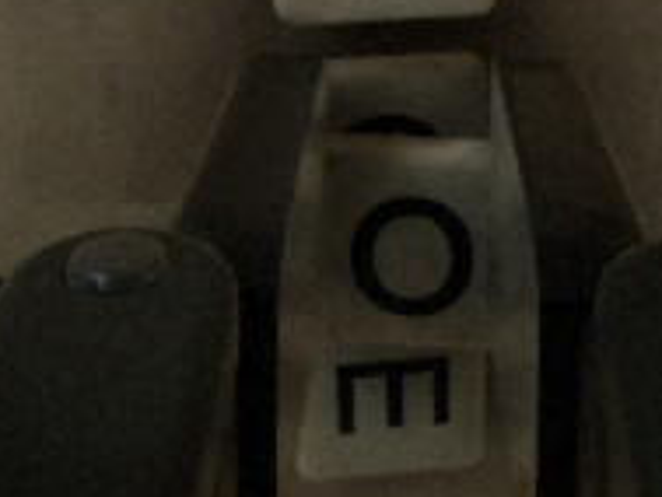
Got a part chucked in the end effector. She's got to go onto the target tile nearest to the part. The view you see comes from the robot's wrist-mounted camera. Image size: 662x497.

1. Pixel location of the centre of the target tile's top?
(388, 168)
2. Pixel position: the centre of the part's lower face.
(411, 230)
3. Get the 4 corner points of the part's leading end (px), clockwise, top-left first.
(309, 129), (520, 140), (509, 327), (306, 316)
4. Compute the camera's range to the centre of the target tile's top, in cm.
11.0 cm
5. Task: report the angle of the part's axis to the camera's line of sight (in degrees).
29°
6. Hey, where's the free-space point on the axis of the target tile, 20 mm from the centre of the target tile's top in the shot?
(416, 289)
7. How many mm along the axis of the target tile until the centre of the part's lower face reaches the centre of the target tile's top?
2.9 mm
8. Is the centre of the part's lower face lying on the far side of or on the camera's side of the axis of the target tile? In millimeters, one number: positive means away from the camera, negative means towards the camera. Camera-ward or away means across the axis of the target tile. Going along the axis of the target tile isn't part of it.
+5.2
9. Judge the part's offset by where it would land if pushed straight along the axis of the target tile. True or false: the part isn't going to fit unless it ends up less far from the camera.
True
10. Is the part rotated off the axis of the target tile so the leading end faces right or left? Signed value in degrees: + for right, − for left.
+9
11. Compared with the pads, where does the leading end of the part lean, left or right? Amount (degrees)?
Right, 3°
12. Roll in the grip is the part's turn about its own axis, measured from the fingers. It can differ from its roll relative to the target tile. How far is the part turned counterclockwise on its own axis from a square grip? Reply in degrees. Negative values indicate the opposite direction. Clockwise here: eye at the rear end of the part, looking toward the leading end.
0
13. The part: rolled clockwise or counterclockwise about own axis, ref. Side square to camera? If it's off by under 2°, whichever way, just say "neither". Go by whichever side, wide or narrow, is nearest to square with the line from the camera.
Counterclockwise
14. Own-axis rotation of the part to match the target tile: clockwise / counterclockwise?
Counterclockwise
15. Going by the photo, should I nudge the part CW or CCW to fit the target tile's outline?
Nudge it 3° CCW.
